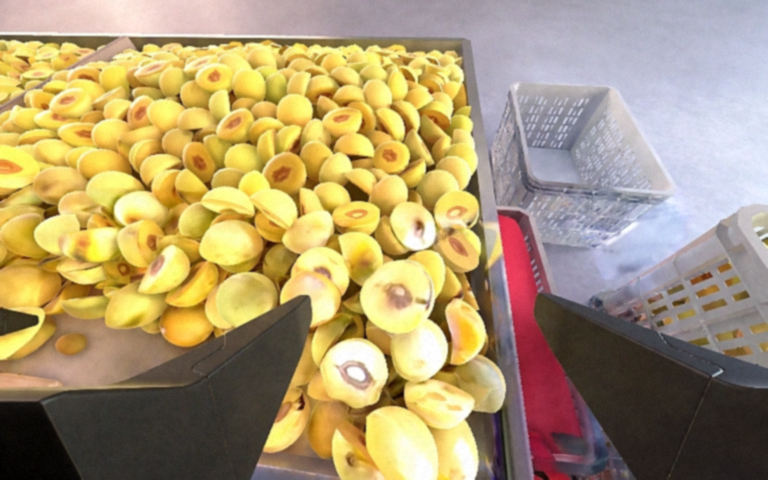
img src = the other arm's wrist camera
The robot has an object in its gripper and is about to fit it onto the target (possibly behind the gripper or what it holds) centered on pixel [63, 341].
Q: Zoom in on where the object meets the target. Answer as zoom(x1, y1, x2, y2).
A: zoom(0, 270, 130, 400)
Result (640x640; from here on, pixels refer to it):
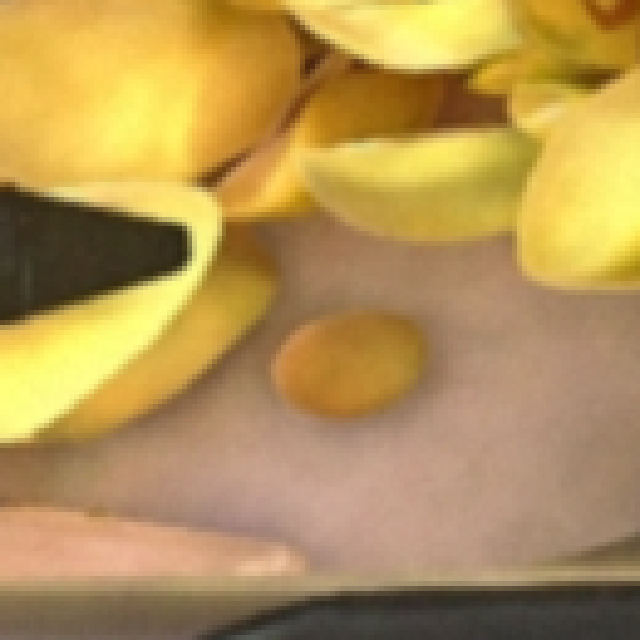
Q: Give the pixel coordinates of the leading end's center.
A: (94, 308)
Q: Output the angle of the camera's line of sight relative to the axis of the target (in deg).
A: 52°
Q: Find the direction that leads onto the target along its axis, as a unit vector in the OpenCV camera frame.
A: [0.03, 0.55, 0.84]
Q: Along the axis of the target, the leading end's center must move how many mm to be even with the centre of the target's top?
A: 55.7 mm
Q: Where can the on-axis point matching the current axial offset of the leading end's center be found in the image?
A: (71, 301)
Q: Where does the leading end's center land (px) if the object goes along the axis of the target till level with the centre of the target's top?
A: (334, 359)
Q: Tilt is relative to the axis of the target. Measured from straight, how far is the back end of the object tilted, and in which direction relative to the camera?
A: 14°, away from the camera
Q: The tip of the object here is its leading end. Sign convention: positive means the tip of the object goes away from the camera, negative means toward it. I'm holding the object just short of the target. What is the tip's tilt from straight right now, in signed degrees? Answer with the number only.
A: -14
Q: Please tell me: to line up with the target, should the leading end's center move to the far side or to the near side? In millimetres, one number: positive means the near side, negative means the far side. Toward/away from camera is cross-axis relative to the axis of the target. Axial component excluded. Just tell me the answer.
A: -7.1
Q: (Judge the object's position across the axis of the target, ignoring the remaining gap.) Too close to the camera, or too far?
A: Too close.
